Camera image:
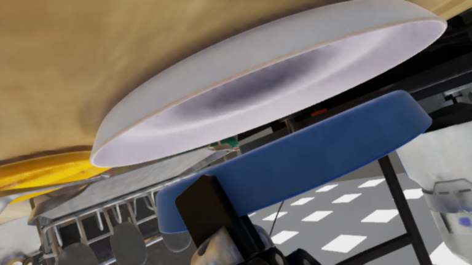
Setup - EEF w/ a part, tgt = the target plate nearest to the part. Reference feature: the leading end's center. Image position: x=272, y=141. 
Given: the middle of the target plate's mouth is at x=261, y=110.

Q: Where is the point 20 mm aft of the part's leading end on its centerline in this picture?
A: x=284, y=167

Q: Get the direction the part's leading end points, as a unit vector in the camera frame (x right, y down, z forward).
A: [-0.39, -0.92, 0.07]

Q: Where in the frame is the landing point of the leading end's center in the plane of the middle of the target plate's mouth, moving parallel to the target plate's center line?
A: x=260, y=108

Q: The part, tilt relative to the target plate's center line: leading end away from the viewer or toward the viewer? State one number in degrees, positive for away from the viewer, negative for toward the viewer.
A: -0.7

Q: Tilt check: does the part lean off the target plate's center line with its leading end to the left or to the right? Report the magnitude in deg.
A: left, 2.8 degrees

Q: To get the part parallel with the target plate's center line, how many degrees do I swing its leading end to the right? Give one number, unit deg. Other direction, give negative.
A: 2.8

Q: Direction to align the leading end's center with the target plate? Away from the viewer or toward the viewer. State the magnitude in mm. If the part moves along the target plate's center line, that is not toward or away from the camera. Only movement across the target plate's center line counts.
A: Can't tell exactly from this view: somewhere between 11.0 mm away and 38.0 mm away. A closer look or another angle would help.

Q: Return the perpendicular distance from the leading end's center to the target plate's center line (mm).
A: 14.8 mm
